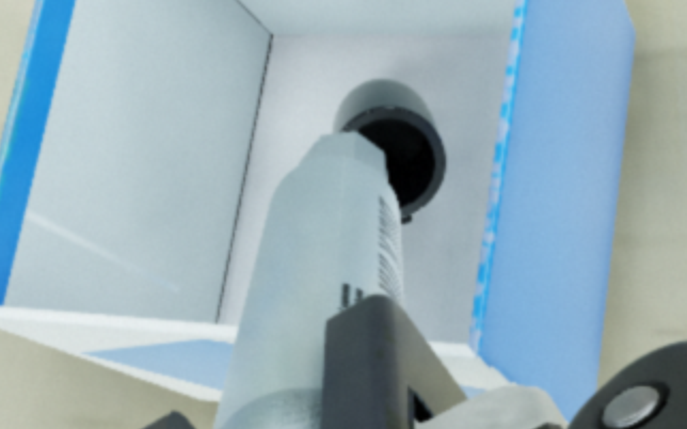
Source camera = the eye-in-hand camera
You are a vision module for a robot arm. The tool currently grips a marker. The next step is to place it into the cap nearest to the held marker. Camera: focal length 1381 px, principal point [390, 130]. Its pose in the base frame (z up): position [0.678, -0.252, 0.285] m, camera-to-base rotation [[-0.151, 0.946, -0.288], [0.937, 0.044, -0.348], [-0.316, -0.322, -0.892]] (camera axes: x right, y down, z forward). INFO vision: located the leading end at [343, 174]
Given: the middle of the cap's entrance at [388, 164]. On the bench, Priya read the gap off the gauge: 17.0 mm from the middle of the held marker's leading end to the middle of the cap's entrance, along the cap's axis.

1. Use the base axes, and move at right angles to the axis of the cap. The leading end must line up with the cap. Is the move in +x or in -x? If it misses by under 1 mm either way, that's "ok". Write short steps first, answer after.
Move right ≈ 8.5 mm, along [-0.17, 0.92, -0.34]
Move down in the image ≈ 2.4 mm, along [0.86, -0.03, -0.51]
x: 8.5 × -0.17 + 2.4 × 0.86 = 0.6 mm
=> ok
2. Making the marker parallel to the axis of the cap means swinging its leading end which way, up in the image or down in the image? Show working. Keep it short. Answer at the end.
Leading end at [343, 174]
50 mm back along its center line: [333, 275]
If it were straight, that would be at [344, 262]
The difference has a component of 13.1 px down in the image
At about 6.72 px/mm, that's 13.1 / 6.72 = 1.9 mm
Its rear end leans asin(1.9 / 50) = 2° that way, so its leading end points up in the image
=> down
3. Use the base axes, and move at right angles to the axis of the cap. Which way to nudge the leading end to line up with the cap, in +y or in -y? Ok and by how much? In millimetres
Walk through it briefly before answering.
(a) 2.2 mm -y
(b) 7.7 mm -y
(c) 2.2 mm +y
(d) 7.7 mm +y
Move right ≈ 8.5 mm, along [-0.17, 0.92, -0.34]
Move down in the image ≈ 2.4 mm, along [0.86, -0.03, -0.51]
y: 8.5 × 0.92 + 2.4 × -0.03 = 7.7 mm
=> d
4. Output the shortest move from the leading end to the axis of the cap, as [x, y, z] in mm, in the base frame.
[0.7, 7.8, -4.2]
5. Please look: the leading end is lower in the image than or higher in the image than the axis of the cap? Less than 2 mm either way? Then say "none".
higher
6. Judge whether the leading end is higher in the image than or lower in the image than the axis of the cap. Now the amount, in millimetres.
2.4 mm higher
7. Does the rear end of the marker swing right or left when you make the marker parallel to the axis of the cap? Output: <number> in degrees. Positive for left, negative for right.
-2
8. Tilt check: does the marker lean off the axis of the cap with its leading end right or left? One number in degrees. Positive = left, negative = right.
-2
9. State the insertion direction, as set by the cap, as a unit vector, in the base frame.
[-0.48, -0.38, -0.79]
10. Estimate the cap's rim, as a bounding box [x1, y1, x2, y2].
[341, 118, 434, 208]
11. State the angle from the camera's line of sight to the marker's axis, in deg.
17
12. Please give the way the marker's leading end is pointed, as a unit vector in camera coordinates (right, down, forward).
[0.00, -0.26, 0.97]
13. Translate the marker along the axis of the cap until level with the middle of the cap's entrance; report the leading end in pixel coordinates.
[343, 152]
